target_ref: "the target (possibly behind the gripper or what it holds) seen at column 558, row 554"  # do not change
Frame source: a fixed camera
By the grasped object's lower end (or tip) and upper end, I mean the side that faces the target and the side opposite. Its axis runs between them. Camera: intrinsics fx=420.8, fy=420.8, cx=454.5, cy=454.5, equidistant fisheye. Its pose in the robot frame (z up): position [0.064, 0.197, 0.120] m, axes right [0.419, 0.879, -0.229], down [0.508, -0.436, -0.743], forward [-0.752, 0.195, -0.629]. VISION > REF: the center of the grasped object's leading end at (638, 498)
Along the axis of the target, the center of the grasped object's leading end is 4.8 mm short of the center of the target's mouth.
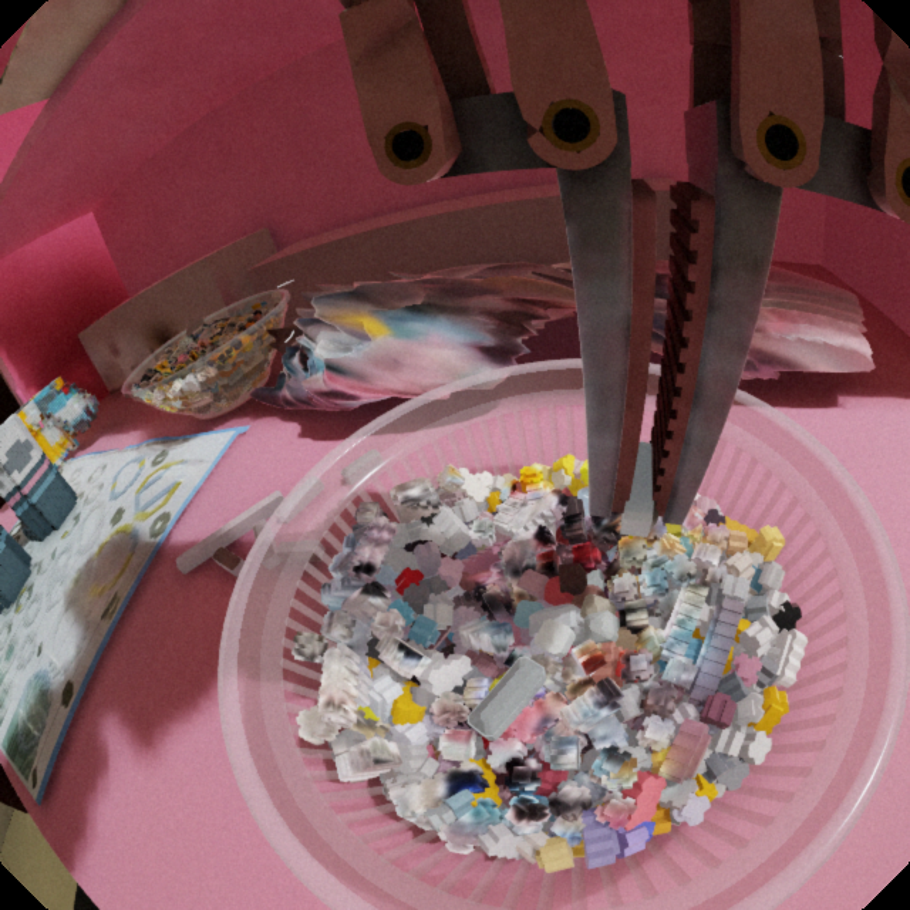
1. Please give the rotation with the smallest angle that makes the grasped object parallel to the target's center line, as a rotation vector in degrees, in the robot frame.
[0, -6, 0]
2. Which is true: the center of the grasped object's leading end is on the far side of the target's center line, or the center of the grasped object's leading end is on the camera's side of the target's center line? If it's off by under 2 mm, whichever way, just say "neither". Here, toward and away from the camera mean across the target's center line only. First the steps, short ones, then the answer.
Lower end at (638, 498), target at (558, 554)
Gap along the axis ≈ 4.8 mm
Pushed straight in, it lands at (636, 513)
Its miss has a component of 43.5 px away from the camera
Scale that way ≈ 3.82 px/mm
Offset = 43.5 / 3.82 = 11.4 mm
Final answer: Far side
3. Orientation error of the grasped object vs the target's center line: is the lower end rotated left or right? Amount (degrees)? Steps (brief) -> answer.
Lower end at (638, 498)
10 mm back along its center line: (645, 465)
If it were straight, that would be at (642, 462)
The difference has a component of 3.2 px right
At about 5.09 px/mm, that's 3.2 / 5.09 = 0.6 mm
Its upper end leans asin(0.6 / 10) = 3° that way, so its lower end points left
Final answer: 3° left
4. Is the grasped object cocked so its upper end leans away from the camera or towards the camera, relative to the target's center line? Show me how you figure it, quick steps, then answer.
Lower end at (638, 498)
10 mm back along its center line: (645, 465)
If it were straight, that would be at (642, 462)
The difference has a component of 3.0 px towards the camera
At about 3.64 px/mm, that's 3.0 / 3.64 = 0.8 mm
Its upper end leans asin(0.8 / 10) = 5° that way, so its lower end points away from the camera
Final answer: Towards
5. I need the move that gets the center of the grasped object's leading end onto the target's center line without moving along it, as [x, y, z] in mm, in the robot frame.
[-1.8, -19.6, 0.0]
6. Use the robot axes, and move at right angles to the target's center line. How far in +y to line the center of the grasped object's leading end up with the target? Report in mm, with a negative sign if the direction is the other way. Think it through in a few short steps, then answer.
Move right ≈ -16.1 mm, along [0.65, 0.76, 0.00]
Move away from the camera ≈ -11.4 mm, along [-0.76, 0.65, 0.00]
y: -16.1 × 0.76 + -11.4 × 0.65 = -19.6 mm
Final answer: -19.6
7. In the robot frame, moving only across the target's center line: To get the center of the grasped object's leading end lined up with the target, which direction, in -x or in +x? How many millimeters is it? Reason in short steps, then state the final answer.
Move right ≈ -16.1 mm, along [0.65, 0.76, 0.00]
Move away from the camera ≈ -11.4 mm, along [-0.76, 0.65, 0.00]
x: -16.1 × 0.65 + -11.4 × -0.76 = -1.8 mm
Final answer: 1.8 mm -x
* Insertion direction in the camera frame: [0.23, 0.74, 0.63]
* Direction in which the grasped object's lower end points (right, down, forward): [0.19, 0.68, 0.71]
